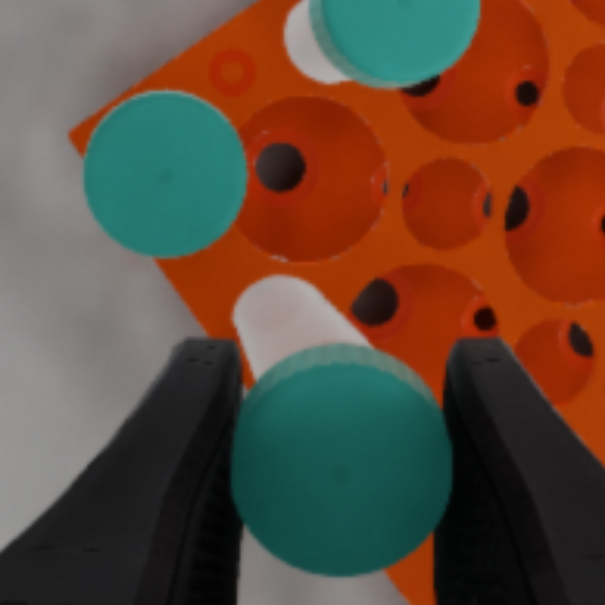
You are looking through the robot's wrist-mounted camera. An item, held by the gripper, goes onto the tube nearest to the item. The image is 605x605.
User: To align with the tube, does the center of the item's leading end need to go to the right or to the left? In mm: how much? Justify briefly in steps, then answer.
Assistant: Leading end at (339, 449), tube at (336, 404)
Gap along the axis ≈ 33.4 mm
Pushed straight on, it lands at (302, 376)
Its miss has a component of 33.1 px to the left
Scale that way ≈ 7.91 px/mm
Offset = 33.1 / 7.91 = 4.2 mm
=> 4.2 mm right
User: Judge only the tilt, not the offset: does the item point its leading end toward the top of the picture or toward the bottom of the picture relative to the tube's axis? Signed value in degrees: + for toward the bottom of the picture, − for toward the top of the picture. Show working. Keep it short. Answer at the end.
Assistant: Leading end at (339, 449)
10 mm back along its center line: (341, 473)
If it were straight, that would be at (355, 479)
The difference has a component of 6.2 px toward the top of the picture
At about 10.5 px/mm, that's 6.2 / 10.5 = 0.6 mm
Its back end leans asin(0.6 / 10) = 3° that way, so its leading end points toward the bottom of the picture
=> 3
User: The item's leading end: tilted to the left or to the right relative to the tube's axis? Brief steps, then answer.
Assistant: Leading end at (339, 449)
10 mm back along its center line: (341, 473)
If it were straight, that would be at (355, 479)
The difference has a component of 13.3 px to the left
At about 11.04 px/mm, that's 13.3 / 11.04 = 1.2 mm
Its back end leans asin(1.2 / 10) = 7° that way, so its leading end points to the right
=> Right
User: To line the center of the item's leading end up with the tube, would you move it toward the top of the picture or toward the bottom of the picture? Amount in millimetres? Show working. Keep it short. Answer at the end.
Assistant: Leading end at (339, 449), tube at (336, 404)
Gap along the axis ≈ 33.4 mm
Pushed straight on, it lands at (302, 376)
Its miss has a component of 28.9 px toward the top of the picture
Scale that way ≈ 7.7 px/mm
Offset = 28.9 / 7.7 = 3.8 mm
=> 3.8 mm down
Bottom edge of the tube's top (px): (335, 468)
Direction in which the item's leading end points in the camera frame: [0.00, 0.04, 1.00]
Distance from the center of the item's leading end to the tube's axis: 5.6 mm
